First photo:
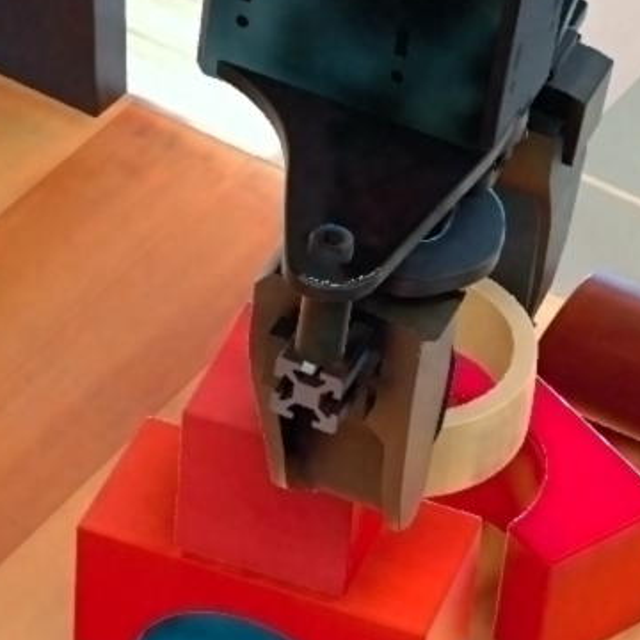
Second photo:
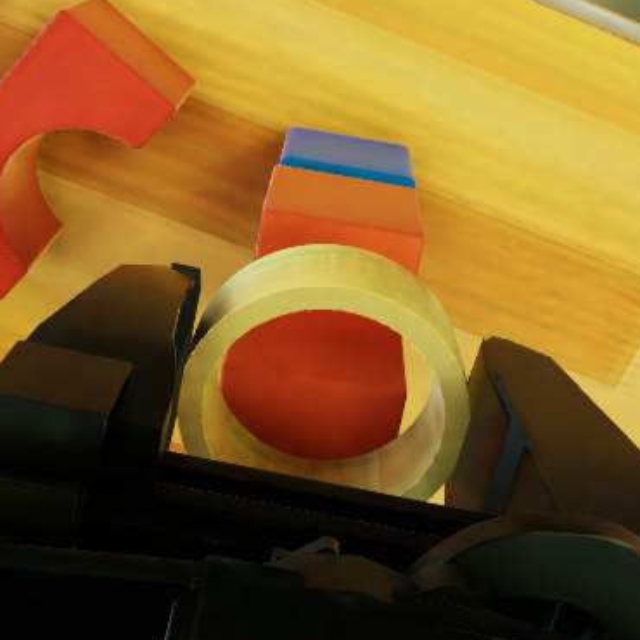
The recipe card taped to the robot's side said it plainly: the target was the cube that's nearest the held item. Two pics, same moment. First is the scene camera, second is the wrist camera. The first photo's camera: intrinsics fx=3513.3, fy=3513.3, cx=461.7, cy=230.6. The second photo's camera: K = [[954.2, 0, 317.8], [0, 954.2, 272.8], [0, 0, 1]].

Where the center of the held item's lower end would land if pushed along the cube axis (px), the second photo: x=325, y=365
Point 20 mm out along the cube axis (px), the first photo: x=308, y=282
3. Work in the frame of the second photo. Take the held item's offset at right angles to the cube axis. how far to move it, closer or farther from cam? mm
farther, 17.0 mm
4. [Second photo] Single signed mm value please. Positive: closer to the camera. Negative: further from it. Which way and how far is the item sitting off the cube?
17.0
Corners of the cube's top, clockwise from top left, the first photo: x=245, y=296, x=416, y=346, x=356, y=462, x=179, y=409
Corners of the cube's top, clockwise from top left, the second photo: x=222, y=364, x=410, y=392, x=376, y=545, x=201, y=519
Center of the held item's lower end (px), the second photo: x=324, y=367
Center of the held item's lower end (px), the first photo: x=399, y=408
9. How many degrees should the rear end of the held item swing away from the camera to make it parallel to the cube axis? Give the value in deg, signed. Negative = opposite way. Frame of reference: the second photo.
-1
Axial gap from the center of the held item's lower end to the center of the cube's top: 0.7 mm
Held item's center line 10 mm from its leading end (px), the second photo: x=323, y=401
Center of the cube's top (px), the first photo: x=299, y=377
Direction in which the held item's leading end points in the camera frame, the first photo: [-0.09, 0.77, 0.64]
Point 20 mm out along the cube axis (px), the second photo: x=296, y=537
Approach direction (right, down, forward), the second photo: [0.03, -0.38, 0.92]
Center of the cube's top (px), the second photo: x=302, y=458
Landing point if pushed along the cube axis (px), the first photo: x=399, y=411
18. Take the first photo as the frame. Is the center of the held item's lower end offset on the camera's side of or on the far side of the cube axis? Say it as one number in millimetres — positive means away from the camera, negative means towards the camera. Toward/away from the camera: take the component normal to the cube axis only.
-5.5
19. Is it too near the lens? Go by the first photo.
Yes
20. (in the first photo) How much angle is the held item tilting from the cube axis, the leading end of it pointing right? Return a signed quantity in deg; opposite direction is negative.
1
